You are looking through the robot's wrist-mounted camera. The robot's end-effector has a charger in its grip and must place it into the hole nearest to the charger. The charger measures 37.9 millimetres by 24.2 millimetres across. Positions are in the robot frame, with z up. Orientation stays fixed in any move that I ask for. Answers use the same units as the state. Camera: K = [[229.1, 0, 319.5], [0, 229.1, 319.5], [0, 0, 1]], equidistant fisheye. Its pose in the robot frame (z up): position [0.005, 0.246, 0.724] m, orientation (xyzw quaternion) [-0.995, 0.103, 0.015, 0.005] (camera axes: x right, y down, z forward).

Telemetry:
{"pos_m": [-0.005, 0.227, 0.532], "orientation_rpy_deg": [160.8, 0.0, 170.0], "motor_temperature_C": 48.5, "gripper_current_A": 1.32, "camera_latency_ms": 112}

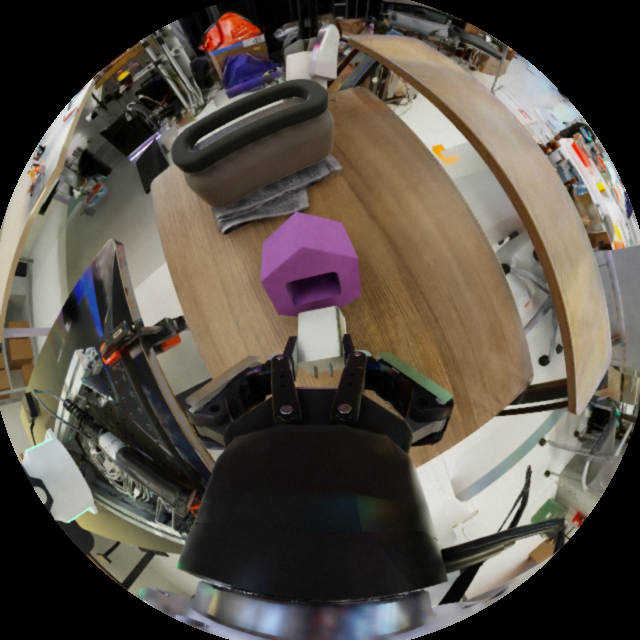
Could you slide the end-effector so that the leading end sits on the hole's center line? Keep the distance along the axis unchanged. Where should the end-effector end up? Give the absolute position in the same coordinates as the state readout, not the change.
[-0.006, 0.244, 0.555]
